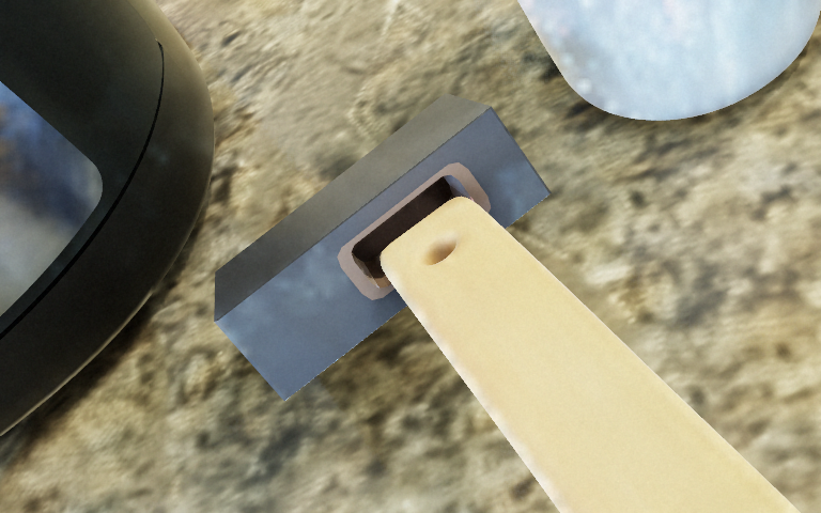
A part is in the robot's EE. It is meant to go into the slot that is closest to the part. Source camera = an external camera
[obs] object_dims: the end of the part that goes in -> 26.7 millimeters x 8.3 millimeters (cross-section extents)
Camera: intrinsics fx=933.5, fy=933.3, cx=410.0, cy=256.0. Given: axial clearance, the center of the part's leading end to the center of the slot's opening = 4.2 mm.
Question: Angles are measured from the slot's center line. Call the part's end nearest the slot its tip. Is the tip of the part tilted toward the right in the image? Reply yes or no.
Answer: no
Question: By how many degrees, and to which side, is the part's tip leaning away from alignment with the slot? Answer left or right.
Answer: 5 degrees, left
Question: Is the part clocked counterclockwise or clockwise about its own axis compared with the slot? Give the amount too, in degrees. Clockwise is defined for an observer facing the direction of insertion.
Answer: 1 degree clockwise
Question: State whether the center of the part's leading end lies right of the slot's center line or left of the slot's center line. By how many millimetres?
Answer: 2 mm right
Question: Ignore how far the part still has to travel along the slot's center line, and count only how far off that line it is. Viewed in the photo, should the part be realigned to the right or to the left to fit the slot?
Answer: Left
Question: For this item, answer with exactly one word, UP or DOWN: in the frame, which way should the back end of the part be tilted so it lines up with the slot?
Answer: UP
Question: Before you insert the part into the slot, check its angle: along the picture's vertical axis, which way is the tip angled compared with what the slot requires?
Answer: Up
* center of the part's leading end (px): (425, 233)
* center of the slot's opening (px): (415, 231)
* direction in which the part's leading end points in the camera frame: [-0.28, -0.36, 0.89]
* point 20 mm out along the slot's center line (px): (432, 250)
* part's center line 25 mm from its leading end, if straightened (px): (449, 257)
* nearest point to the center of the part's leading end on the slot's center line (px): (418, 235)
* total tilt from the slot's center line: 9 degrees
